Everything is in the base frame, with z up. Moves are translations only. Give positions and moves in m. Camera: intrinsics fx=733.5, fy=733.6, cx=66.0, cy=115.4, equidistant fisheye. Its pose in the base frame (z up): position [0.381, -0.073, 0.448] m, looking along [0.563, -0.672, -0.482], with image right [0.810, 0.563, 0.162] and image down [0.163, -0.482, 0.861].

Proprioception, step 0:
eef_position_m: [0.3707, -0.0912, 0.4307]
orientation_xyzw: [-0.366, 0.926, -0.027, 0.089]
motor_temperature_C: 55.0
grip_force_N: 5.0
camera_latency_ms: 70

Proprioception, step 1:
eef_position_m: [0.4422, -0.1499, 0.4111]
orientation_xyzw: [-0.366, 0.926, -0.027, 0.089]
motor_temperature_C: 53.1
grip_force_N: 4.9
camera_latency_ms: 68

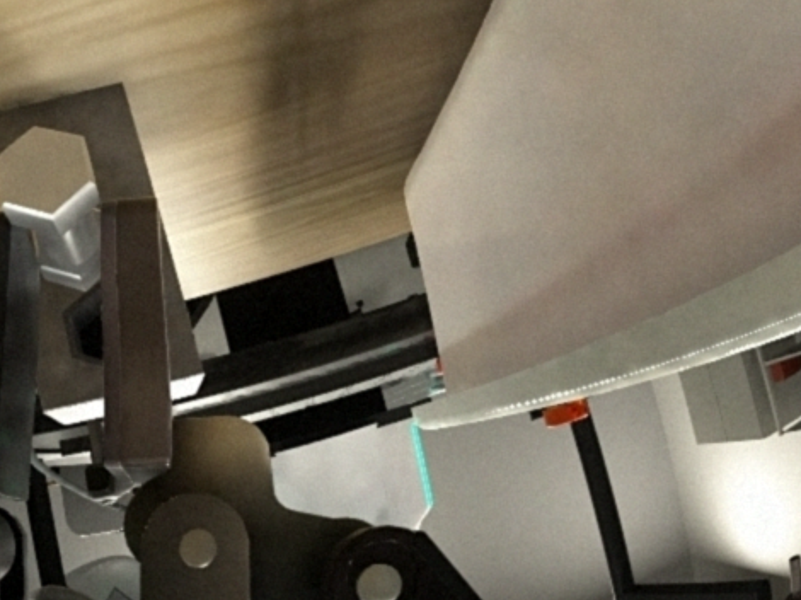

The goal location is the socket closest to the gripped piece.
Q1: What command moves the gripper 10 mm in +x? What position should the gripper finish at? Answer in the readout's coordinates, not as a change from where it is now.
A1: [0.4522, -0.1499, 0.4111]
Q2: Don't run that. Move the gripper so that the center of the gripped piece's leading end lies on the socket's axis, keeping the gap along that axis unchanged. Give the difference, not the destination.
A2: [0.0011, 0.0010, 0.0054]
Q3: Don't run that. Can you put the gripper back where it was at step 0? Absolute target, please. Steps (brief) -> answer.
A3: Now at [0.4422, -0.1499, 0.4111]
Move by [-0.0715, 0.0587, 0.0196]
x: 0.4422 - 0.0715 = 0.3707
y: -0.1499 + 0.0587 = -0.0912
z: 0.4111 + 0.0196 = 0.4307
Answer: [0.3707, -0.0912, 0.4307]
